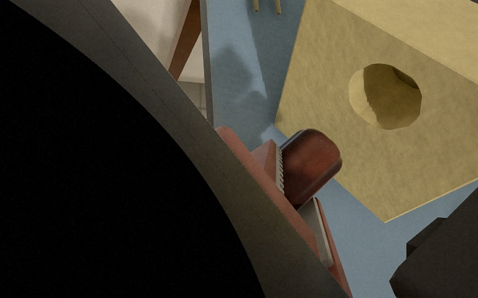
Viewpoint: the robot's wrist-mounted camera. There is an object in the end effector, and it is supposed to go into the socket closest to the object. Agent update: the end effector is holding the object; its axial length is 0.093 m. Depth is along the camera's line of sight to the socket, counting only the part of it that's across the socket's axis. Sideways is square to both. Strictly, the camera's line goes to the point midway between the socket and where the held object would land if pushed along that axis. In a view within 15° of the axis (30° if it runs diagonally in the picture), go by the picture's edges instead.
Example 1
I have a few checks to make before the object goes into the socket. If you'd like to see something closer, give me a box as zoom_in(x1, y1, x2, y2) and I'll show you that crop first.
zoom_in(248, 0, 478, 230)
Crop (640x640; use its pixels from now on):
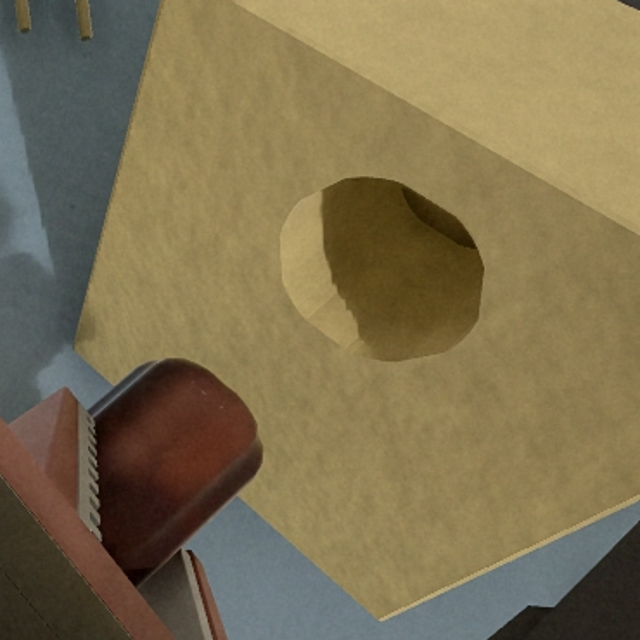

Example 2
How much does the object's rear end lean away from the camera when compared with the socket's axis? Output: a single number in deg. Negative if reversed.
11

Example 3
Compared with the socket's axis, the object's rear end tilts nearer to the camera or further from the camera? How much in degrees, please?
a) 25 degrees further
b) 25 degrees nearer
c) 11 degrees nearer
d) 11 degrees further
d

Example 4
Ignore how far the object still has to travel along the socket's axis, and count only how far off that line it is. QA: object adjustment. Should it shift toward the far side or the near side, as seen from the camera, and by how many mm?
Near side, 19.9 mm
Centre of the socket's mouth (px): (370, 275)
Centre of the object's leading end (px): (215, 403)
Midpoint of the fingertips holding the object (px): (87, 510)
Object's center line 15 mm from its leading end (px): (151, 460)
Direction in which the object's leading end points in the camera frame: [0.76, -0.63, 0.17]
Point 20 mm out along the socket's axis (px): (293, 343)
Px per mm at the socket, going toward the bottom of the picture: 6.7
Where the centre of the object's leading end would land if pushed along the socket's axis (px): (294, 333)
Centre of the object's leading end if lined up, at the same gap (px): (282, 353)
